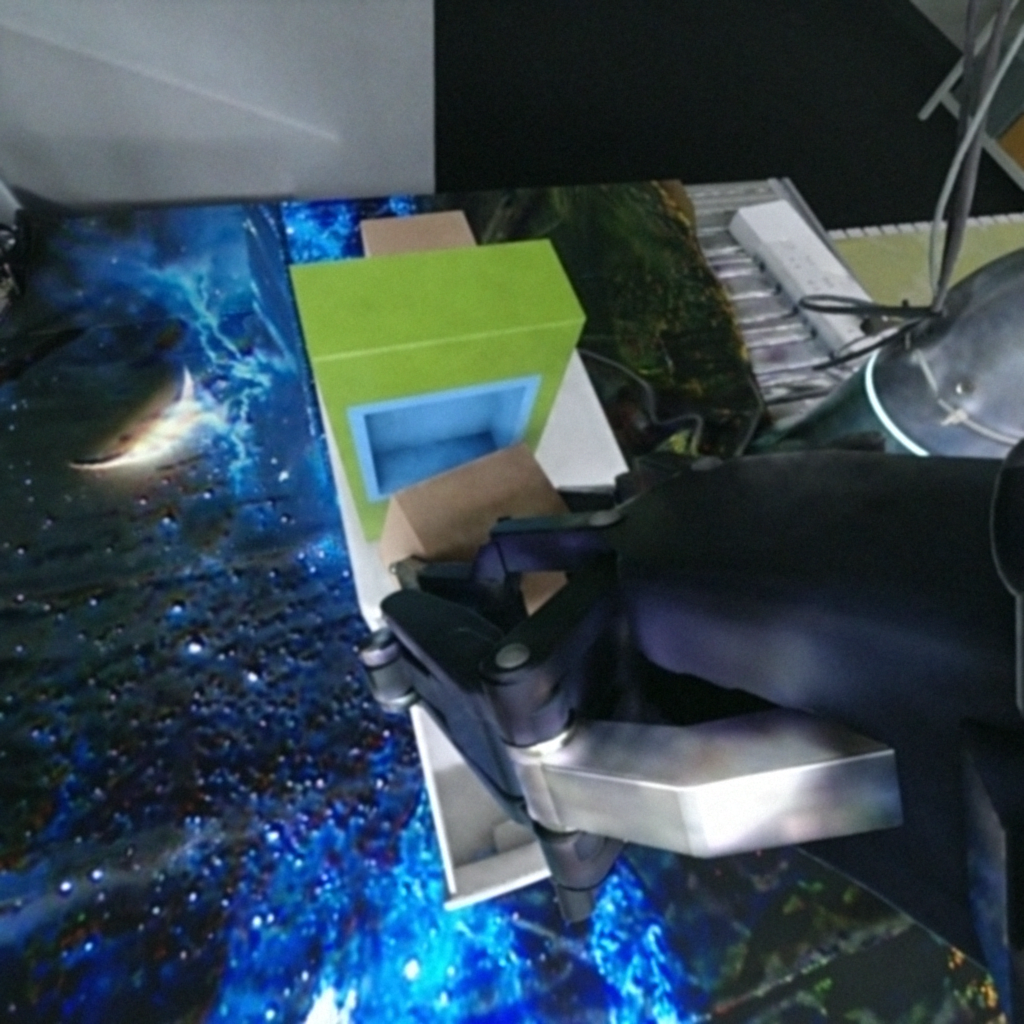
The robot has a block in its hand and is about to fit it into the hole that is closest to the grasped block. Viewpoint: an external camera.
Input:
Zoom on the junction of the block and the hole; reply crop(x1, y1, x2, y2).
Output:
crop(250, 270, 600, 620)
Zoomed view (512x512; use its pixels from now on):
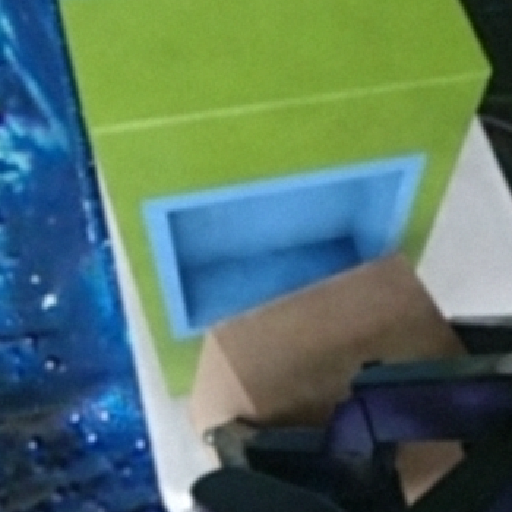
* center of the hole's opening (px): (286, 257)
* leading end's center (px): (286, 336)
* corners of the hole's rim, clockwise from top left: (165, 211), (405, 169), (372, 289), (189, 329)
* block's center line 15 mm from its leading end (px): (313, 381)
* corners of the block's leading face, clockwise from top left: (206, 325), (401, 247), (342, 343), (184, 414)
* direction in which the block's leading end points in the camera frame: [-0.52, -0.83, 0.21]
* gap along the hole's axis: 18 mm
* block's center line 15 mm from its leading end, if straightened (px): (301, 384)
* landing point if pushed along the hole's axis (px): (270, 282)
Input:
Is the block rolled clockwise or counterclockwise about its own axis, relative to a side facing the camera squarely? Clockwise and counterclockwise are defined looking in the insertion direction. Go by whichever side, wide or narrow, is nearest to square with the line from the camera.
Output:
clockwise
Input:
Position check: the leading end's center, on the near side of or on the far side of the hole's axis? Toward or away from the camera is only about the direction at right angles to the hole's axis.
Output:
far side
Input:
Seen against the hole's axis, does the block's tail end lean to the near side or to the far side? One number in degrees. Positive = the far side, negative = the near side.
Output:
+7
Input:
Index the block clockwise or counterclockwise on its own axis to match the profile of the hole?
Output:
counterclockwise
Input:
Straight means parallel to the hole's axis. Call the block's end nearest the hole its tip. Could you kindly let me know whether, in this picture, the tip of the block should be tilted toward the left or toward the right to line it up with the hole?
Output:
The tip should be tilted toward the right.
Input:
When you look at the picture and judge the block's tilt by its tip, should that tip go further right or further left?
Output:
The tip should go further right.
